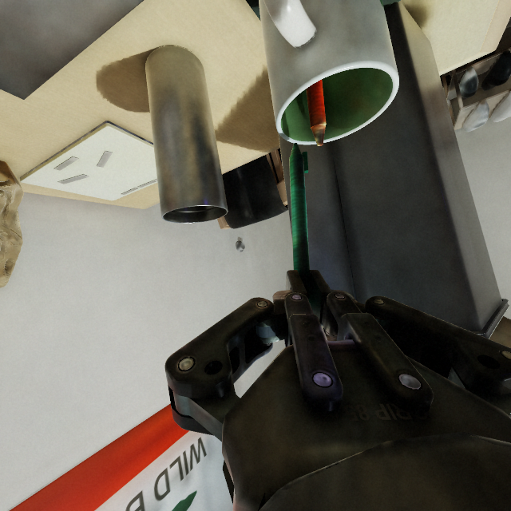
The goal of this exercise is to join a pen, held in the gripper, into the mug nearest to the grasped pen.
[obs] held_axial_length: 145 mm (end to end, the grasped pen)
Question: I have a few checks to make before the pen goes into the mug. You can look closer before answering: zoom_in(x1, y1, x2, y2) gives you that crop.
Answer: zoom_in(180, 0, 480, 300)
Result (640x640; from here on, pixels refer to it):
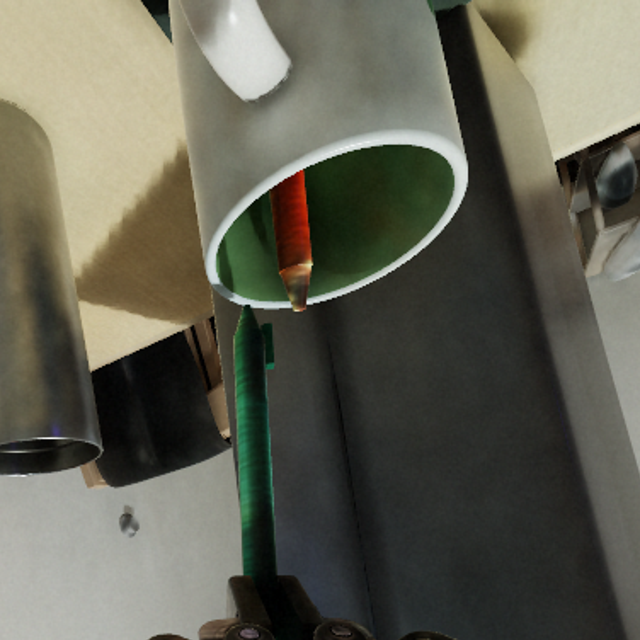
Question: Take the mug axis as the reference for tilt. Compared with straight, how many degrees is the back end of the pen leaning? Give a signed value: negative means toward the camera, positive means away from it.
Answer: -13.0°
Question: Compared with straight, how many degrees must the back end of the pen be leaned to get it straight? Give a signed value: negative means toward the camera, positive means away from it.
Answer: +13.0°
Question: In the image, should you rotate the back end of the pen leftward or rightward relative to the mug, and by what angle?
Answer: Rightward, 4.5°
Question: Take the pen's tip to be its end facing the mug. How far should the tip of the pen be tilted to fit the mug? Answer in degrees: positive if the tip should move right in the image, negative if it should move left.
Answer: -4.5°
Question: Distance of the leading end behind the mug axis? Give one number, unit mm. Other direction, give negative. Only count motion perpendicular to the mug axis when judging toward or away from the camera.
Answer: +14.9
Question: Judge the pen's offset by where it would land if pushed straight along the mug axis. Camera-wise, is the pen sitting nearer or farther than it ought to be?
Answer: farther
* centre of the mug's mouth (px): [327, 243]
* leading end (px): [247, 306]
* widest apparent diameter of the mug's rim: 259 px
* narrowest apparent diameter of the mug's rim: 127 px
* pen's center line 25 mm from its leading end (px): [249, 363]
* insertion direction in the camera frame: [-0.15, -0.99, 0.06]
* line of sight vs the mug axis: 60.3°
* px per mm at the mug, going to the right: 3.2
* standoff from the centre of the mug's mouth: 5.8 mm
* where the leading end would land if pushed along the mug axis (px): [244, 292]
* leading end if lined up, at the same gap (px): [330, 259]
